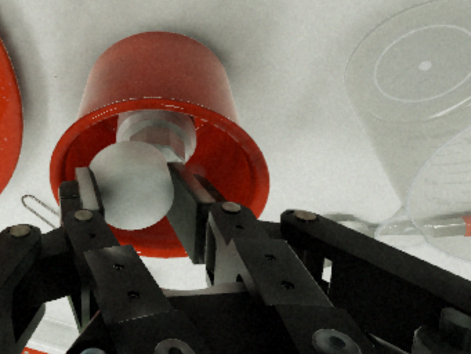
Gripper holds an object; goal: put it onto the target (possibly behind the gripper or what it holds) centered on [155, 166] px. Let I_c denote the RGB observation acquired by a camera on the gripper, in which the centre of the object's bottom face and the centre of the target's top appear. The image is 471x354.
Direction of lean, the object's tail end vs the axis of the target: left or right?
right

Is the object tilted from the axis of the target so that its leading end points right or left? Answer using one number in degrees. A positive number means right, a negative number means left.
-15

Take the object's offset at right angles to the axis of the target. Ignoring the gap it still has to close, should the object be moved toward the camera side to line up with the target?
No

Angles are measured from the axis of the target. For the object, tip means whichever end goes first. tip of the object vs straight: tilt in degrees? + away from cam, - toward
+6°

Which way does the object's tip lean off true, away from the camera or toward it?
Away

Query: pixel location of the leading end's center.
(127, 175)

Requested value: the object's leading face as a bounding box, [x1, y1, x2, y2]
[86, 140, 167, 206]

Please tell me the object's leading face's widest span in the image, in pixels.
82 px

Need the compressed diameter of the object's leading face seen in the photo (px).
64 px

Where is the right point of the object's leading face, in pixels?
(167, 172)

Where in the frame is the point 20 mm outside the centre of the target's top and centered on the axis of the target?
(155, 199)

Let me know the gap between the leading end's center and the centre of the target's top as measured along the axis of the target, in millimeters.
19.8 mm

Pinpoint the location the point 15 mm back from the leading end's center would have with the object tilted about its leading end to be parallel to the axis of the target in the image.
(124, 203)

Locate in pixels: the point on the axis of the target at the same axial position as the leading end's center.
(155, 199)

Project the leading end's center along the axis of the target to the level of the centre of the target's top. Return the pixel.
(130, 143)
